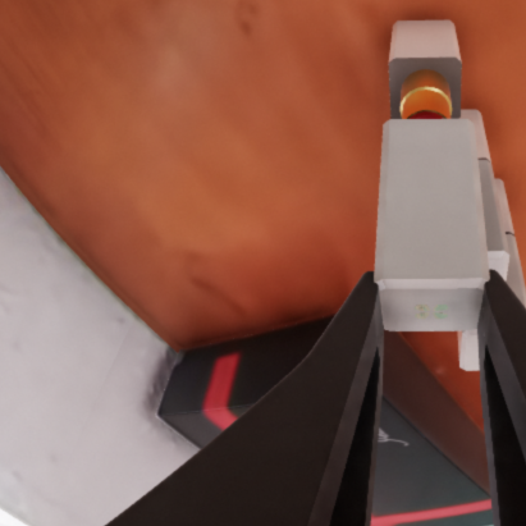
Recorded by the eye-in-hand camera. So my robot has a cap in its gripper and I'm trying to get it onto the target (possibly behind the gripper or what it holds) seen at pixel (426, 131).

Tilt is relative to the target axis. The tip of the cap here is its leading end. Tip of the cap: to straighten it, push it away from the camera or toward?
Away
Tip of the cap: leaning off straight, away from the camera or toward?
Toward
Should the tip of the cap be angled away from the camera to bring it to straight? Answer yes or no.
yes
